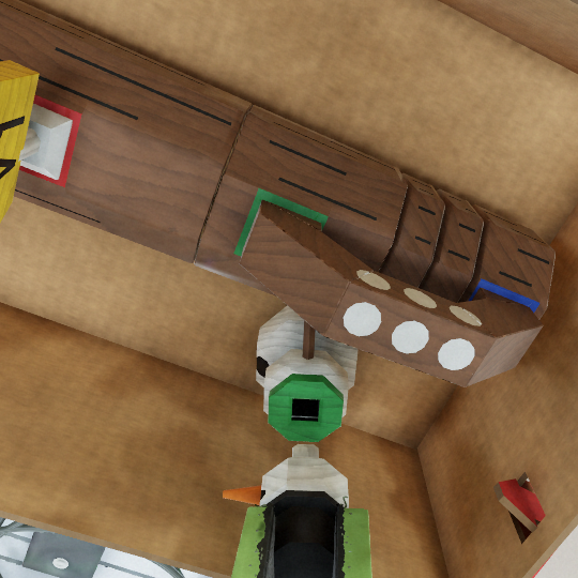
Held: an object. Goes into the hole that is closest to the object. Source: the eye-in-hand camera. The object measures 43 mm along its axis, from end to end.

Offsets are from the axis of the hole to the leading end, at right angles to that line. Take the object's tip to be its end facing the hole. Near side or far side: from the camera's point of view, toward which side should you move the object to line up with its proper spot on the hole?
Near side
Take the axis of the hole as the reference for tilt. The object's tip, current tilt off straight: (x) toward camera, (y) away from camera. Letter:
x
